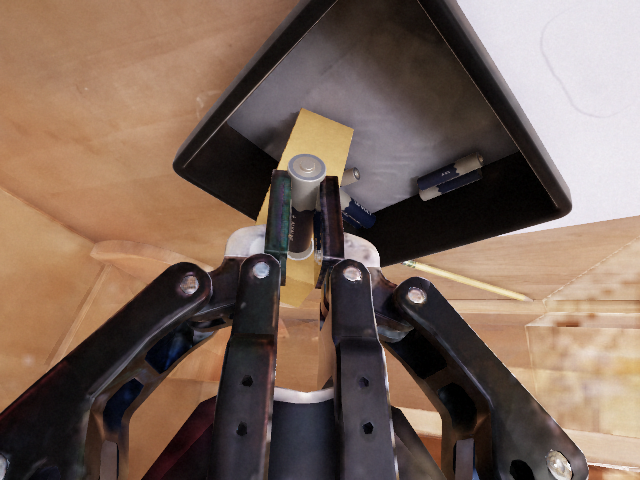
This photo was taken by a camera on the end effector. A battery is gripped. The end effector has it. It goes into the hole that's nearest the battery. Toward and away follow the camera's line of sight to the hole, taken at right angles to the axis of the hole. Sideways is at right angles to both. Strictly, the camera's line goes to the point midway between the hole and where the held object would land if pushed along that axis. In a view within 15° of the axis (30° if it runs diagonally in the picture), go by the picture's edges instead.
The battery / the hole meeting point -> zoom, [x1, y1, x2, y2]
[230, 150, 370, 290]
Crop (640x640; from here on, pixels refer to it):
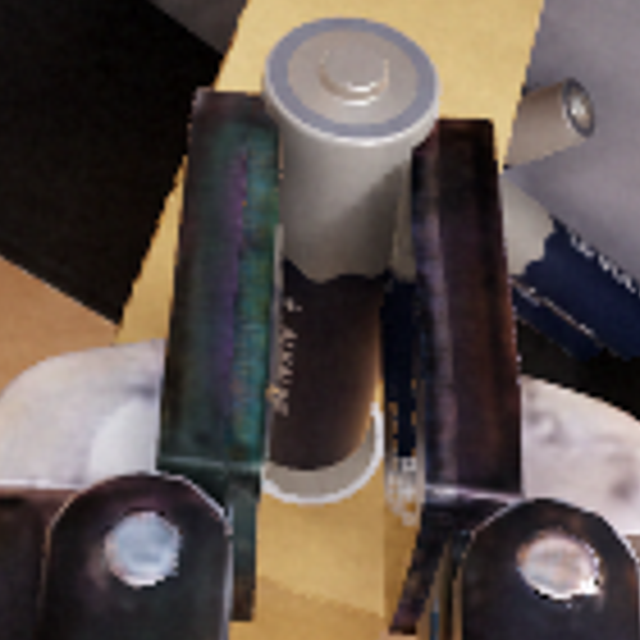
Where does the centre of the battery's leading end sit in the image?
[303, 415]
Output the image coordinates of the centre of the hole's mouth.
[302, 426]
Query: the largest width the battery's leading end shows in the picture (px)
134 px
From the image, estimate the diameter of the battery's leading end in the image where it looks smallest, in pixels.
112 px
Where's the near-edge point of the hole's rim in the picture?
[271, 488]
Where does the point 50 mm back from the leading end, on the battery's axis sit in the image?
[354, 68]
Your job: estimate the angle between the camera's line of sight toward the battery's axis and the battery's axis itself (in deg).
33.1°
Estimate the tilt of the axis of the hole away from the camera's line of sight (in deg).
30.4°
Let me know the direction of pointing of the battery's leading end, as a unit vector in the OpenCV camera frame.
[-0.14, 0.54, 0.83]
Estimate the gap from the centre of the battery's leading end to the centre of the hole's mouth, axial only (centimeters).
0.2 cm
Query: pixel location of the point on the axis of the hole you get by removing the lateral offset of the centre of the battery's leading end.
[307, 416]
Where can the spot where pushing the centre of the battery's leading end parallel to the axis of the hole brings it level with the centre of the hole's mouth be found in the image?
[297, 425]
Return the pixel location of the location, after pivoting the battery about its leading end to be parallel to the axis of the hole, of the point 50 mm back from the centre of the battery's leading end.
[450, 120]
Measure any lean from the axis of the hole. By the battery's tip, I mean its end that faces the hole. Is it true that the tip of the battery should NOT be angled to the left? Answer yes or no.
no
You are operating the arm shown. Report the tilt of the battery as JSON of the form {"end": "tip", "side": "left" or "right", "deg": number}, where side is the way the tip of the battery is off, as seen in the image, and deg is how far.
{"end": "tip", "side": "right", "deg": 9.7}
